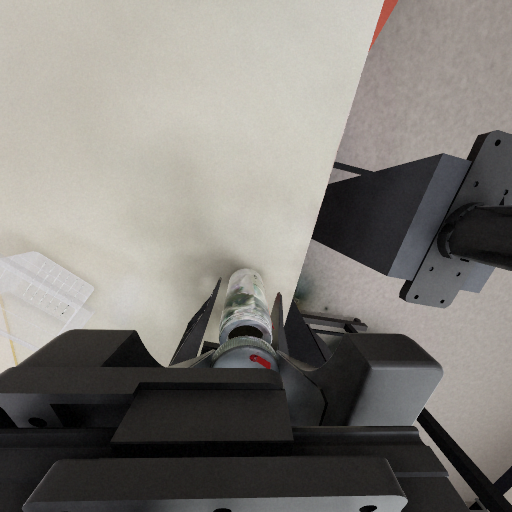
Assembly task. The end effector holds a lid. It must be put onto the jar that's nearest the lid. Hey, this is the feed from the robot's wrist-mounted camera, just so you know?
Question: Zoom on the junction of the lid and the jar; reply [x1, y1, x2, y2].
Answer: [190, 290, 310, 410]
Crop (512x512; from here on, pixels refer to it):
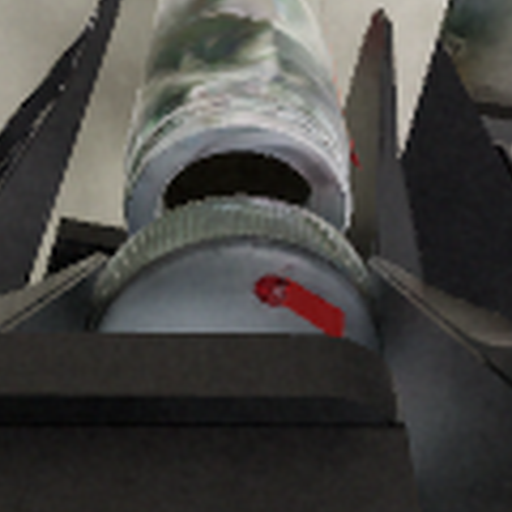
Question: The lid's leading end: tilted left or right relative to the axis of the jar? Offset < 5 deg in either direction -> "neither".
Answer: neither
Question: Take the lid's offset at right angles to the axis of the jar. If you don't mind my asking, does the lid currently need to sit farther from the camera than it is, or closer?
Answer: closer
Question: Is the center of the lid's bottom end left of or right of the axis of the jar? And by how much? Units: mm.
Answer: Left, 0.6 mm
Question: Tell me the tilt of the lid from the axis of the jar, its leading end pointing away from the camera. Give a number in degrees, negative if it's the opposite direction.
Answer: +7
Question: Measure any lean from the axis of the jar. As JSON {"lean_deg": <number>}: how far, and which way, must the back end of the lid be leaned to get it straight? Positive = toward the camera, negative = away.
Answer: {"lean_deg": -7}
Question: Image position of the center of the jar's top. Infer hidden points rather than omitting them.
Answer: (237, 219)
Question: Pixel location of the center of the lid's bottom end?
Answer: (234, 322)
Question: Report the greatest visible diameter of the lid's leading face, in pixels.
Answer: 289 px
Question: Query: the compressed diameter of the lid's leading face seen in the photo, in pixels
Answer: 249 px
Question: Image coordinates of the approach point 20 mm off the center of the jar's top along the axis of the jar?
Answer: (237, 309)
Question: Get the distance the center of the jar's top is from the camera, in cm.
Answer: 16.0 cm
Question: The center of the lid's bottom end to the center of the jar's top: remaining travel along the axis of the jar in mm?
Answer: 15.0 mm
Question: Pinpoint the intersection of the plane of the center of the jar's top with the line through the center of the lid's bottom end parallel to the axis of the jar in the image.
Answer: (234, 255)
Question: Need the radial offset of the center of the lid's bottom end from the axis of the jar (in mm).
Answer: 8.9 mm
